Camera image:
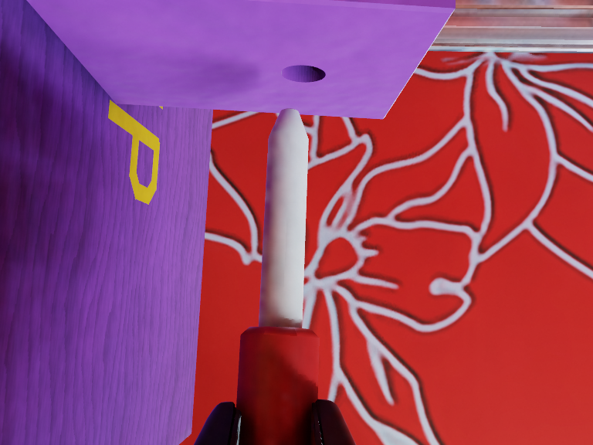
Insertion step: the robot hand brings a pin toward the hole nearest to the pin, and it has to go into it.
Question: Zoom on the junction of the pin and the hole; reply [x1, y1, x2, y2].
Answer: [120, 0, 390, 270]
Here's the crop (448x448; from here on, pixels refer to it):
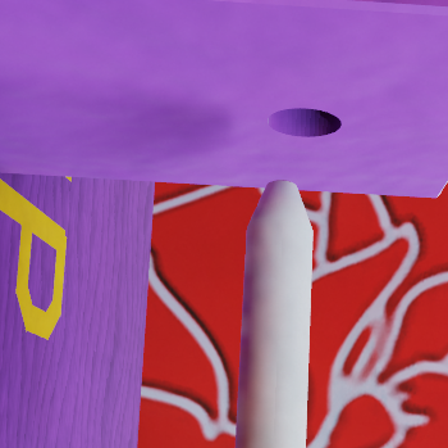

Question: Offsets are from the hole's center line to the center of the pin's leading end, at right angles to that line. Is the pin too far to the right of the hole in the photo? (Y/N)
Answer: N

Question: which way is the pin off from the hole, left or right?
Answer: left

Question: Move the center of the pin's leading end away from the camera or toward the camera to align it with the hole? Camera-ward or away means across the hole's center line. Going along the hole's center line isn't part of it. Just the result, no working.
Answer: away

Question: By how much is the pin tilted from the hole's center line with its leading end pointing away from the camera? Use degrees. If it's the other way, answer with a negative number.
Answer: 7.4

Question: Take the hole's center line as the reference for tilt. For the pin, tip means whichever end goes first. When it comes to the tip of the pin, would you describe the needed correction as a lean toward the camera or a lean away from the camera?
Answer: Toward

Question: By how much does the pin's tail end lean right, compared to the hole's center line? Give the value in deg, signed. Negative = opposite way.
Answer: 0.4

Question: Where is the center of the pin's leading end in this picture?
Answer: (281, 185)

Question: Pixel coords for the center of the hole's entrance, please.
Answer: (304, 123)

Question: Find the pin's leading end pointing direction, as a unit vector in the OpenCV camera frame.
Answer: [0.04, -0.97, 0.24]

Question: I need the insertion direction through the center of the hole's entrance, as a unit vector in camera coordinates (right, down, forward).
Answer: [0.05, -0.99, 0.12]

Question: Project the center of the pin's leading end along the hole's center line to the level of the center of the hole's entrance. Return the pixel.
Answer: (285, 109)
